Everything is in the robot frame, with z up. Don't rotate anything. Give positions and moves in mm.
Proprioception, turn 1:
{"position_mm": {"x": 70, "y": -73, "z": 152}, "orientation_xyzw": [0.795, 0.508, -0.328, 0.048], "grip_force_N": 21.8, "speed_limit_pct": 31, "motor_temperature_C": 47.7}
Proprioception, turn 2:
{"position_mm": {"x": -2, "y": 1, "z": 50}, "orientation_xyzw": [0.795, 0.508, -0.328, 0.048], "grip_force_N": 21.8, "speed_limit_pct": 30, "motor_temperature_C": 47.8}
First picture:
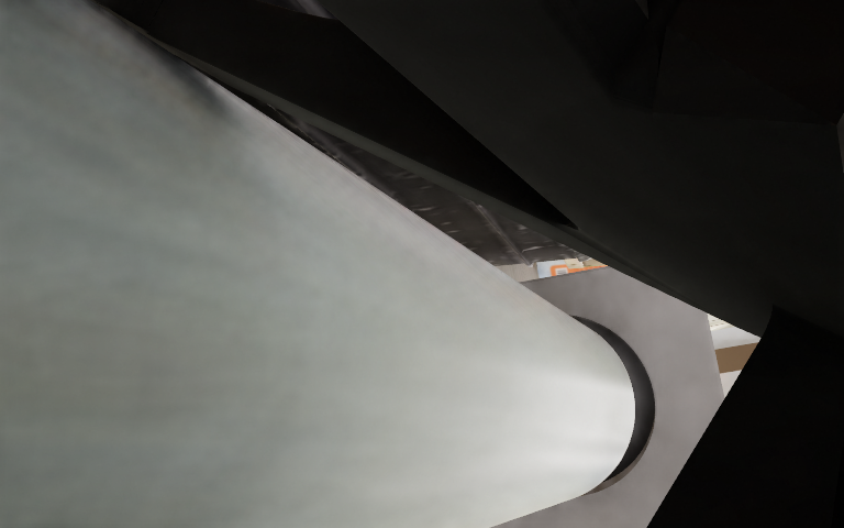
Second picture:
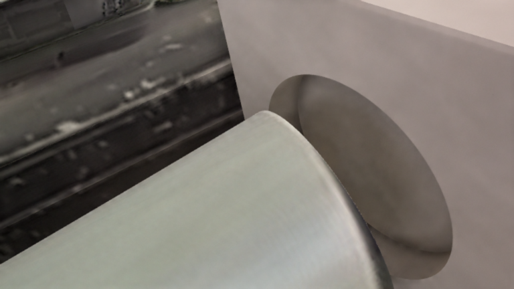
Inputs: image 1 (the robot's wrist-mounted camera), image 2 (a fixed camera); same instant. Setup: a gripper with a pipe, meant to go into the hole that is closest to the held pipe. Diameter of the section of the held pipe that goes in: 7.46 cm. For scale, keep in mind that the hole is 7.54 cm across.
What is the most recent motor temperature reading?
47.8 C

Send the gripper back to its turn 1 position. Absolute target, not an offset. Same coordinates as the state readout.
{"x": 70, "y": -73, "z": 152}

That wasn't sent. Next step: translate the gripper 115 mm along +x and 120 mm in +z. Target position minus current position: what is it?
{"x": 115, "y": 0, "z": 120}
